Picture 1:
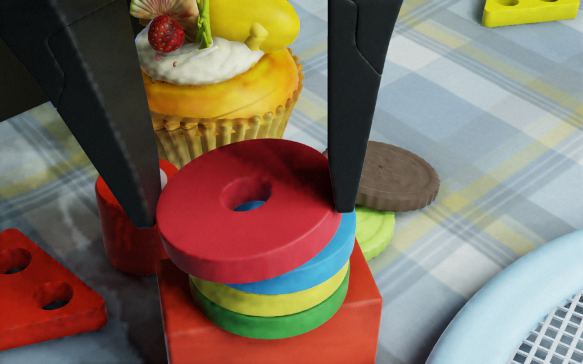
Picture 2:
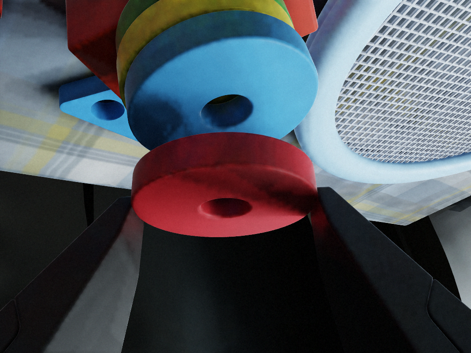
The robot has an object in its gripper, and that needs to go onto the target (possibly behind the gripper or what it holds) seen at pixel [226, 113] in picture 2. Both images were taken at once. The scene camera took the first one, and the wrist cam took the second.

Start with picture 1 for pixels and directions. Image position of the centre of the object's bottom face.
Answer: [252, 218]
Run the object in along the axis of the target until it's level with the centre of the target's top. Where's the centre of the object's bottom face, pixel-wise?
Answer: [252, 247]
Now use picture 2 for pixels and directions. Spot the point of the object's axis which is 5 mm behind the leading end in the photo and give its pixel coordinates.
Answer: [224, 197]
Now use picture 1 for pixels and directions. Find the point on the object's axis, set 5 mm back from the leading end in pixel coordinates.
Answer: [248, 202]
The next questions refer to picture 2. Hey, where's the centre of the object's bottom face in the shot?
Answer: [224, 179]
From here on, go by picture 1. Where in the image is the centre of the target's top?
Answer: [271, 212]
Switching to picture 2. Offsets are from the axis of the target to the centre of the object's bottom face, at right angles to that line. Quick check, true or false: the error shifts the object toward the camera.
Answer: False
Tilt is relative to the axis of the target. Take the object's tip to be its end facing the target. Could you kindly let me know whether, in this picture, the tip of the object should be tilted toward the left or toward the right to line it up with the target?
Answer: The tip should be tilted toward the left.
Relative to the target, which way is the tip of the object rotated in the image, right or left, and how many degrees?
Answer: Right, 11 degrees
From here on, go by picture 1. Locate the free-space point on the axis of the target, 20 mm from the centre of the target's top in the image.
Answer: [272, 150]
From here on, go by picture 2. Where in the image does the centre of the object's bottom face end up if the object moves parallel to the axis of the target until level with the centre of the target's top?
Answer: [216, 147]
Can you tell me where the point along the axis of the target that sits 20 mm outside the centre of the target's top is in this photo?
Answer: [247, 189]
